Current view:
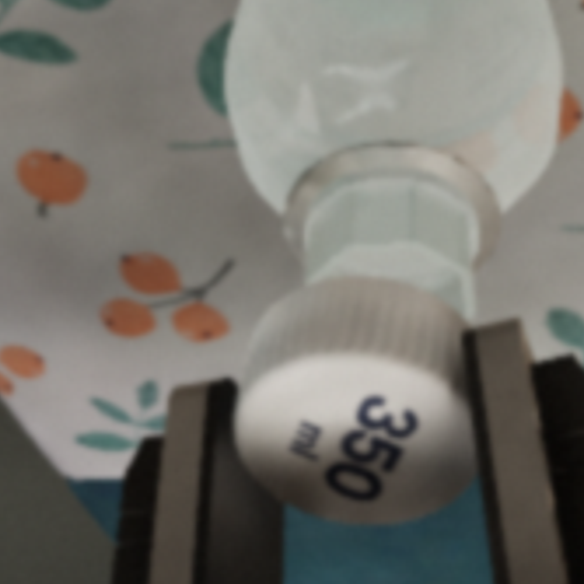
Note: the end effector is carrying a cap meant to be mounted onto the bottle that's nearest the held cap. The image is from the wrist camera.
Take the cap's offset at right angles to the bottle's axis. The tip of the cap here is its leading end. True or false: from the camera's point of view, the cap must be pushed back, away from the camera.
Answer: True

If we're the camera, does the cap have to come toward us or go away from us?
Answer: away from us

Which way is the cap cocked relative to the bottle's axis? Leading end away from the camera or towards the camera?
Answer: away

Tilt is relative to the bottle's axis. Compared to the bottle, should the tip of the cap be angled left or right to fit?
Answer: Left.

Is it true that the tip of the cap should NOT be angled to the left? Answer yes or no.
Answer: no
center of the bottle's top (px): [391, 299]
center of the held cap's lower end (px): [367, 367]
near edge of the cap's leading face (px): [369, 274]
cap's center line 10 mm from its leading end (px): [360, 423]
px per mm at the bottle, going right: 7.2

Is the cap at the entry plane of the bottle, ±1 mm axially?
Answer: no
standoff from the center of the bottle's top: 17 mm
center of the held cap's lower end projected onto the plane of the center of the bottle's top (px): [369, 267]
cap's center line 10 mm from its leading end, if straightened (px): [366, 432]
